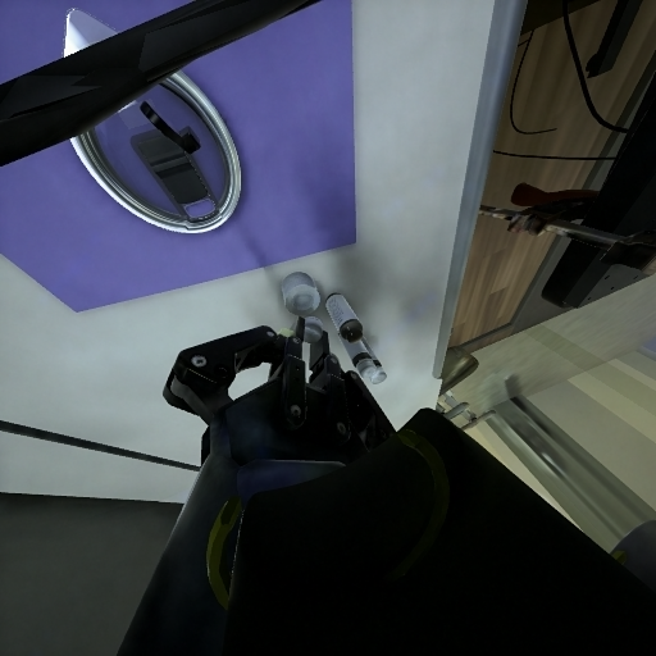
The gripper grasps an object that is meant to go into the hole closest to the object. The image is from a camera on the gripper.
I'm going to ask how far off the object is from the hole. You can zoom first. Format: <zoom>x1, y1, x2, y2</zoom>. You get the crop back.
<zoom>230, 250, 360, 380</zoom>
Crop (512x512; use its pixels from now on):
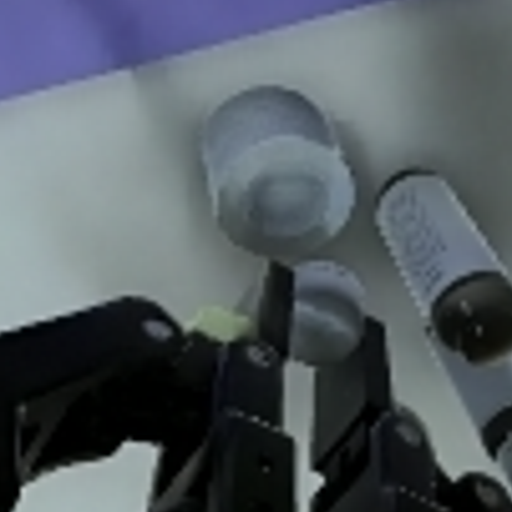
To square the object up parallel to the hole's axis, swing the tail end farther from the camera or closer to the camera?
Farther
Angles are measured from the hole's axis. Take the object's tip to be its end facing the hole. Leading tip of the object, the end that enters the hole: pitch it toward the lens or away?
Toward the lens
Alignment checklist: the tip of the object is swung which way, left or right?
right
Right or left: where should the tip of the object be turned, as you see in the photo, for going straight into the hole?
left
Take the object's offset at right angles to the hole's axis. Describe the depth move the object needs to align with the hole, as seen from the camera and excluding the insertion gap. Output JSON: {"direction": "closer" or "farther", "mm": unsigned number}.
{"direction": "closer", "mm": 10.3}
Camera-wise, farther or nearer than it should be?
Farther
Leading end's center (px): [320, 299]
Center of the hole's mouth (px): [287, 201]
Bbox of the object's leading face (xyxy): [275, 260, 364, 336]
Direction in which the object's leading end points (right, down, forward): [-0.04, -0.53, 0.85]
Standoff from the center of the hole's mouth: 28.4 mm
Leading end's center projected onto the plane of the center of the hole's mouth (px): [296, 233]
